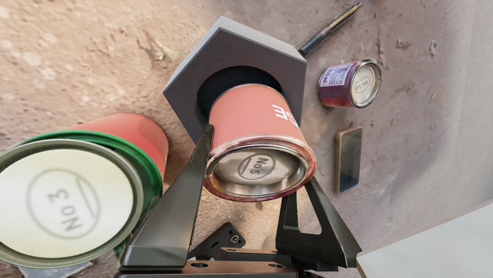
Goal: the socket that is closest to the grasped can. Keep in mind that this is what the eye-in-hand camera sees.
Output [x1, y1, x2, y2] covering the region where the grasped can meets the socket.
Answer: [180, 10, 380, 210]
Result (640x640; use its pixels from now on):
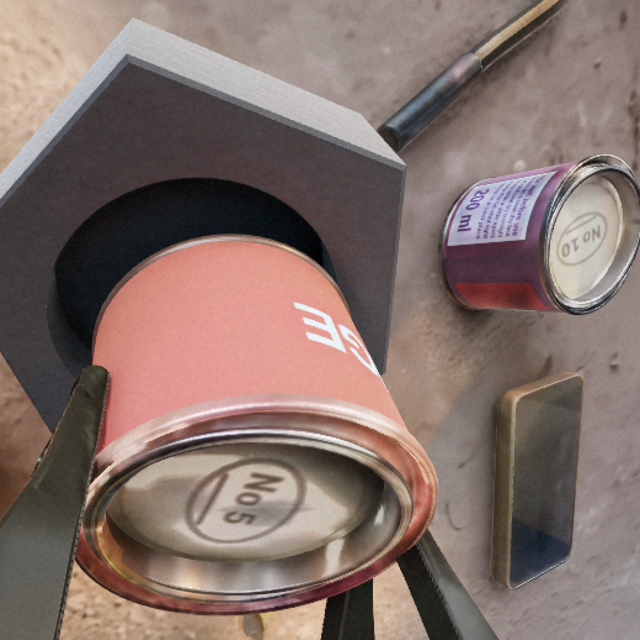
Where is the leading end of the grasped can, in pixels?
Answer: (222, 358)
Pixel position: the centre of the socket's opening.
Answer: (194, 326)
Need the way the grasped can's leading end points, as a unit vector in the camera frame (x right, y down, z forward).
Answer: [-0.06, -0.69, 0.72]
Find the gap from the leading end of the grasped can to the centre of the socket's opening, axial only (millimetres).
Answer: 2.0
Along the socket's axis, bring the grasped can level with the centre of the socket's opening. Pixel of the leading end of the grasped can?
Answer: (222, 354)
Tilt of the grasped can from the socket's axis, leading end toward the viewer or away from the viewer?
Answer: away
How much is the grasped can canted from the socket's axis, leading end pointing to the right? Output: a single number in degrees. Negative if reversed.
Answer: 1
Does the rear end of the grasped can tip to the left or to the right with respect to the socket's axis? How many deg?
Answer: 1° left
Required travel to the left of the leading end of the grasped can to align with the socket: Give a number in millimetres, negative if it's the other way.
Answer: 7.3
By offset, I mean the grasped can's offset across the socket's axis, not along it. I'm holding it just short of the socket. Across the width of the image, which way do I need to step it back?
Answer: To the left.
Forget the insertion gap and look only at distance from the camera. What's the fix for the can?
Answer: Move it toward the camera.
